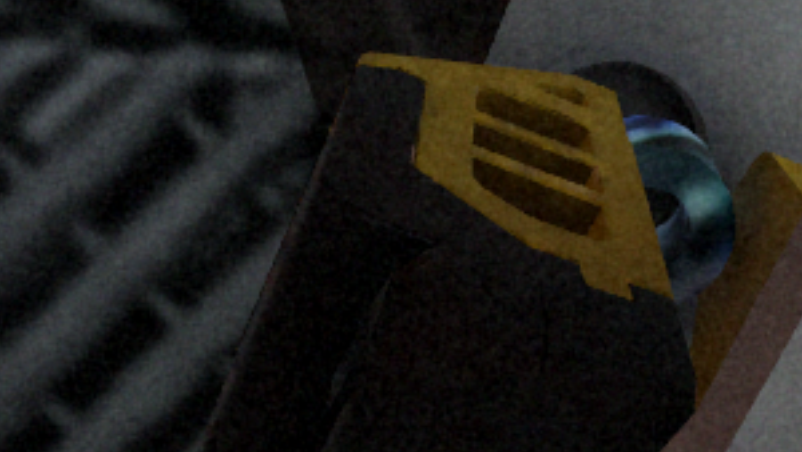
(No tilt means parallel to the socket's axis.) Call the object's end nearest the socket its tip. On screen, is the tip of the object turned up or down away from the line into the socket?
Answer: up
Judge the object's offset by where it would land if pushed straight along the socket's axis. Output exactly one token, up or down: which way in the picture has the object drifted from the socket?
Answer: down
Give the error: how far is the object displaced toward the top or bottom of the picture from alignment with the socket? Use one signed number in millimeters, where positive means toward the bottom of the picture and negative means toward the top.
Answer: +2.2 mm
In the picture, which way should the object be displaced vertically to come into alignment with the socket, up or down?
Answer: Up
